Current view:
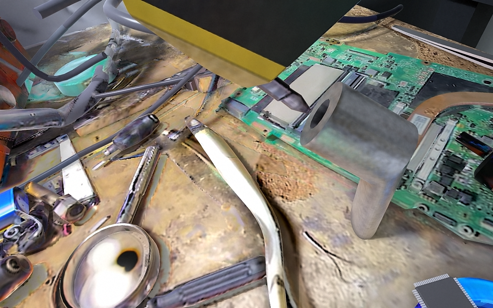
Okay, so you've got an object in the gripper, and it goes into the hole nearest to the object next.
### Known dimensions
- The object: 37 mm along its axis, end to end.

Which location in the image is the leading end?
(308, 111)

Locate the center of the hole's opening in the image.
(319, 113)

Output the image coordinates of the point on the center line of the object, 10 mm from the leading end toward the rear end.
(285, 94)

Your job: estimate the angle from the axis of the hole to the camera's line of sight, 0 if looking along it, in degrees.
75

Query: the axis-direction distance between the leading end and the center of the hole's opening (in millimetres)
4.0

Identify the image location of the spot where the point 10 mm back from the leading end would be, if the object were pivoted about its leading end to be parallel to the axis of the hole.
(284, 97)

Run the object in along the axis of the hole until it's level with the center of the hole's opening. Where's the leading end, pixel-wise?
(318, 117)

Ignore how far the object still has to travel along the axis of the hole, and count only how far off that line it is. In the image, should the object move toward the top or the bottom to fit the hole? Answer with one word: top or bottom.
top

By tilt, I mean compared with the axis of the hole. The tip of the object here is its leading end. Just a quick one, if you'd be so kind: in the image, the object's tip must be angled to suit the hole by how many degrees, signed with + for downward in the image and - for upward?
-6°

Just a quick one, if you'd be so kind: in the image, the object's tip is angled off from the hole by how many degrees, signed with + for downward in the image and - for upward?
+6°

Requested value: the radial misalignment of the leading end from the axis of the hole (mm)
1.6
